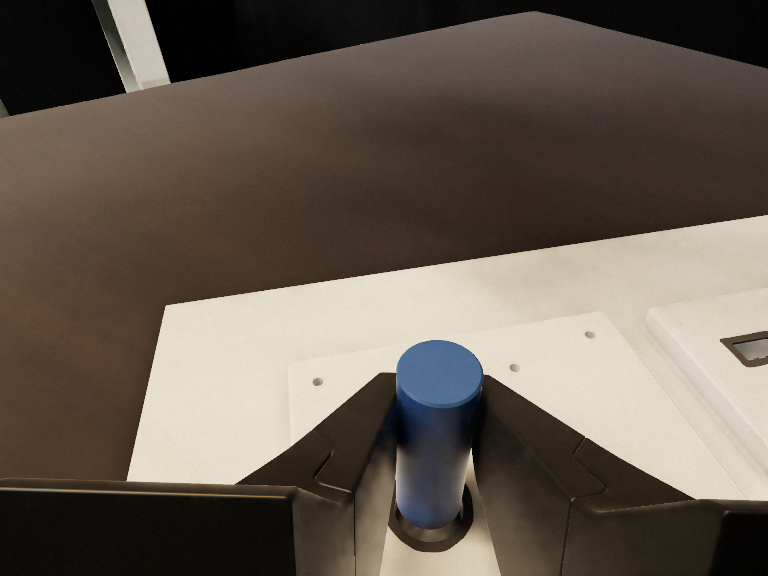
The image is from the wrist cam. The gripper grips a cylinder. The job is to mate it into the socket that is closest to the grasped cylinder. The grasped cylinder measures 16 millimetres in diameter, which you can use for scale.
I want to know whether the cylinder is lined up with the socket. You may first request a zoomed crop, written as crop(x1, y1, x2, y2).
crop(300, 306, 570, 576)
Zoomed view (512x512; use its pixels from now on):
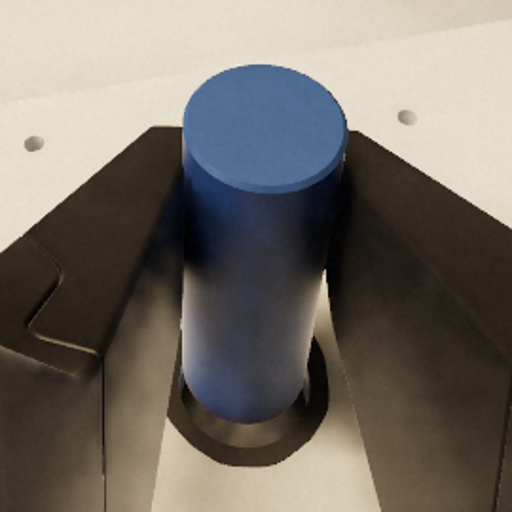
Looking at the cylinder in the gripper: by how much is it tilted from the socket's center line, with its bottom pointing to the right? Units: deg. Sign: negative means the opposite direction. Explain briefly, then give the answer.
Bottom at x=243, y=363
30 mm back along its center line: x=255, y=233
If it were straight, that would be at x=247, y=233
The difference has a component of 7.7 px to the right
At about 9.13 px/mm, that's 7.7 / 9.13 = 0.8 mm
Its rear end leans asin(0.8 / 30) = 2° that way, so its bottom points to the left
Answer: -2
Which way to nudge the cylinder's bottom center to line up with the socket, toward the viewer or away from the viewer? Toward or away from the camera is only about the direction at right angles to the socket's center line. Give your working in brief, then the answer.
Bottom at x=243, y=363, socket at x=244, y=379
Gap along the axis ≈ 1.1 mm
Pushed straight in, it lands at x=243, y=367
Its miss has a component of 12.1 px away from the viewer
Scale that way ≈ 7.47 px/mm
Offset = 12.1 / 7.47 = 1.6 mm
Answer: toward
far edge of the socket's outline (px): x=246, y=317
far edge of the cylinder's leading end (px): x=245, y=306
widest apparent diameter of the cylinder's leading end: 125 px
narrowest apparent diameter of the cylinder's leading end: 117 px
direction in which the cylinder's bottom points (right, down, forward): [0.02, 0.76, 0.66]
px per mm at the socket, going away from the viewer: 7.5
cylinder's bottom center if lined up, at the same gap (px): x=244, y=375
